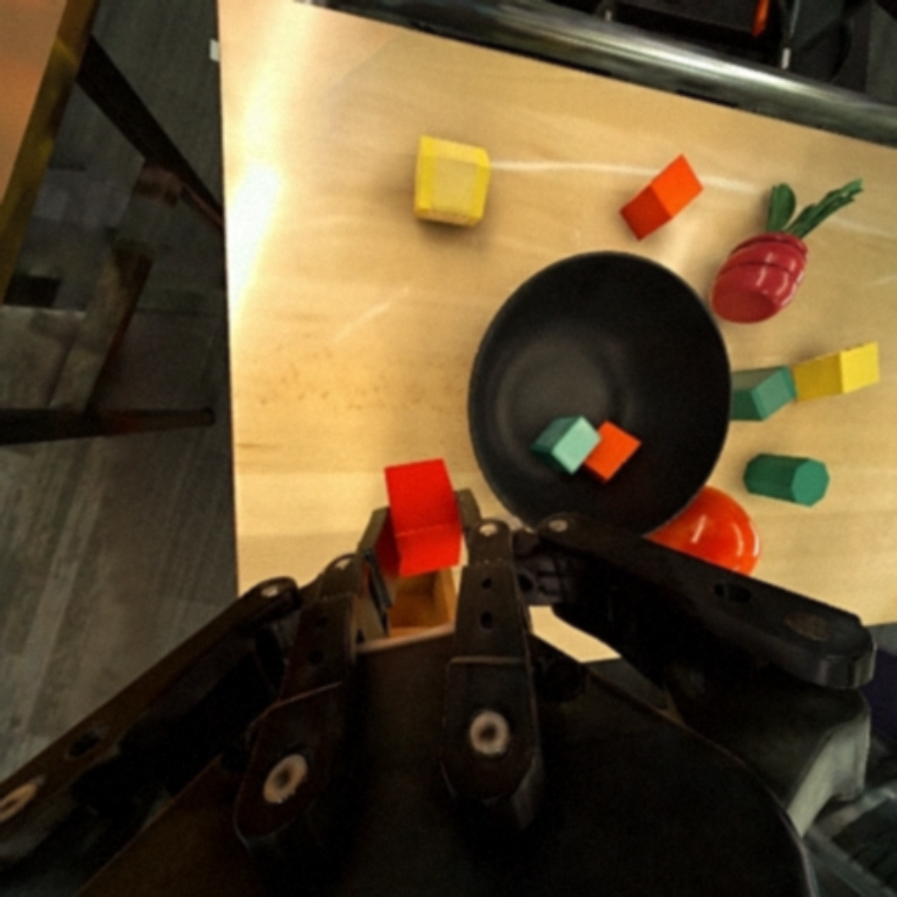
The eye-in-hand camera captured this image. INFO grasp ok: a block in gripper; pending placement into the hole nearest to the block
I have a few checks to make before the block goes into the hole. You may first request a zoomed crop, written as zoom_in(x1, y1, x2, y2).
zoom_in(270, 420, 540, 690)
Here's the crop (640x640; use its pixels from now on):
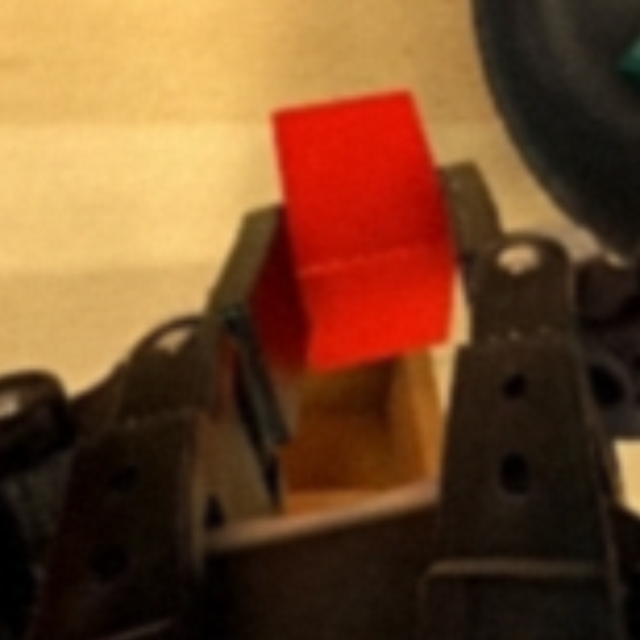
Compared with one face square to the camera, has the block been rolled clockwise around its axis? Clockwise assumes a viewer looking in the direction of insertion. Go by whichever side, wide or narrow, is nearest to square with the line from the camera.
no
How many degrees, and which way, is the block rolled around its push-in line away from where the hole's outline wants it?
6° counterclockwise.
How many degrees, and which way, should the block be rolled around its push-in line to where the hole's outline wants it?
6° clockwise.
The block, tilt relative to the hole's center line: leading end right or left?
right
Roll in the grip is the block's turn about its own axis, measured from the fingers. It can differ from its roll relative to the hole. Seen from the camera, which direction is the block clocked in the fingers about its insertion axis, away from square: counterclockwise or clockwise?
counterclockwise
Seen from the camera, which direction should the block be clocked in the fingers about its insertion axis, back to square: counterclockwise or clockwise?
clockwise
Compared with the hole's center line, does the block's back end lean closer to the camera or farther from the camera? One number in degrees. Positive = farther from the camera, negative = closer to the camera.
-20
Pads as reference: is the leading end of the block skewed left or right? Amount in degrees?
left, 11°
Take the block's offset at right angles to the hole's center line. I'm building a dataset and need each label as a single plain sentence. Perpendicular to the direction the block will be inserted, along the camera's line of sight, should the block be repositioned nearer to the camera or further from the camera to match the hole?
It should be repositioned nearer to the camera.
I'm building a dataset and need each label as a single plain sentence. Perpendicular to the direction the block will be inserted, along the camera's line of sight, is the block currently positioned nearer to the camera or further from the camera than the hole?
It is positioned further from the camera.
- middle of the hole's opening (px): [346, 407]
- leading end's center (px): [364, 277]
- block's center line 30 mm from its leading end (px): [360, 192]
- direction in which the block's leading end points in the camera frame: [-0.03, 0.70, 0.71]
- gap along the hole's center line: 26 mm
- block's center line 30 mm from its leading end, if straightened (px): [387, 157]
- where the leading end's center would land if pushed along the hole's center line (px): [347, 367]
